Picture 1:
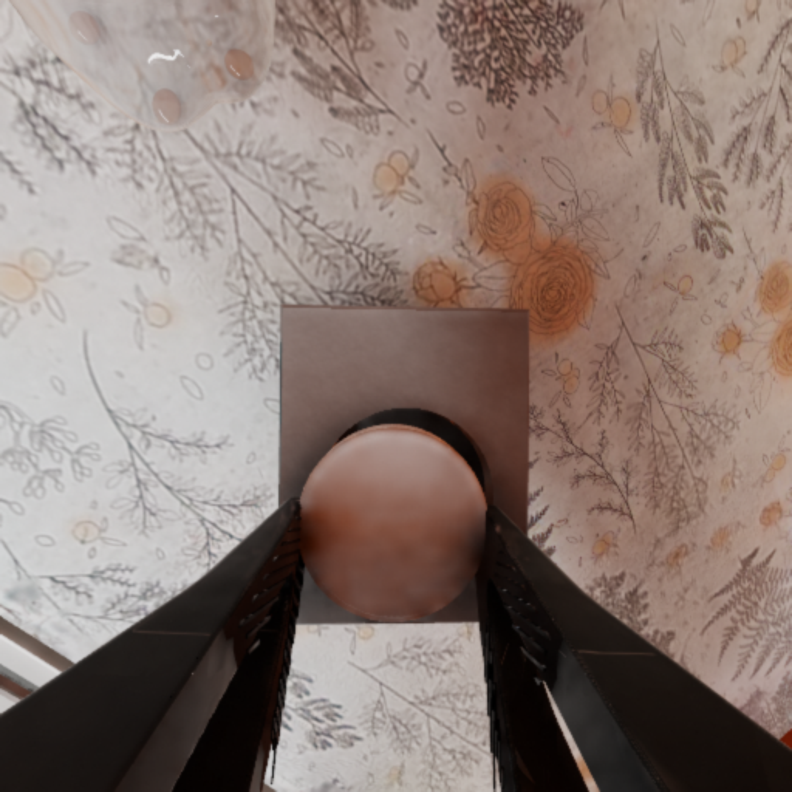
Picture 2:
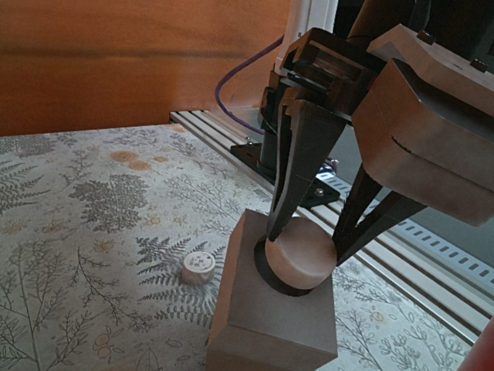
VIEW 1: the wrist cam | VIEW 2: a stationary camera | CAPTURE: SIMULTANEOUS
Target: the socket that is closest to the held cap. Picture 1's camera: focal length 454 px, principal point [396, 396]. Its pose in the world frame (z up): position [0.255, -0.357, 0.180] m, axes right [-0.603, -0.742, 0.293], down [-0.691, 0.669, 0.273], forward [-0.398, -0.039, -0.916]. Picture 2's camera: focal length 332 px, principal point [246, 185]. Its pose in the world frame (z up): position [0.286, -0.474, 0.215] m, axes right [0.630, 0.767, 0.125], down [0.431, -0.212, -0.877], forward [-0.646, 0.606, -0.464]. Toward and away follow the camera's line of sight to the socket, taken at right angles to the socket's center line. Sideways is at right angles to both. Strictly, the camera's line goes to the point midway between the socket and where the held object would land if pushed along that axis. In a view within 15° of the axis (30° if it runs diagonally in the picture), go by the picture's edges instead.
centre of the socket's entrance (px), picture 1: [406, 496]
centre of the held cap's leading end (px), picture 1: [392, 510]
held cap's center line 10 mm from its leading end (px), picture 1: [392, 520]
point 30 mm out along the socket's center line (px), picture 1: [418, 533]
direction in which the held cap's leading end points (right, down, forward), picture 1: [-0.02, 0.05, 1.00]
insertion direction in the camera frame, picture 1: [-0.05, 0.01, 1.00]
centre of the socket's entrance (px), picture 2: [287, 261]
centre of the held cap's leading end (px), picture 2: [295, 256]
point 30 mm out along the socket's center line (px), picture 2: [311, 233]
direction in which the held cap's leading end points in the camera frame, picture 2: [-0.37, 0.61, 0.70]
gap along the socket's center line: 4.4 mm
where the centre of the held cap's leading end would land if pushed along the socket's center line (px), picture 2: [292, 260]
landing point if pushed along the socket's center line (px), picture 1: [391, 506]
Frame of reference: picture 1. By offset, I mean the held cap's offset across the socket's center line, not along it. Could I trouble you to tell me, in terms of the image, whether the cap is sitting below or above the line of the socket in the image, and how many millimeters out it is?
Below, 2.3 mm
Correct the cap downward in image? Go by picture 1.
No
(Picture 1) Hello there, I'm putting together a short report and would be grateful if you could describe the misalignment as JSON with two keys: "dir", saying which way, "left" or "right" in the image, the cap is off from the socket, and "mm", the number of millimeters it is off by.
{"dir": "left", "mm": 3.4}
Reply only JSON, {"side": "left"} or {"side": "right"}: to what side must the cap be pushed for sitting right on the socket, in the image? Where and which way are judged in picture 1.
{"side": "right"}
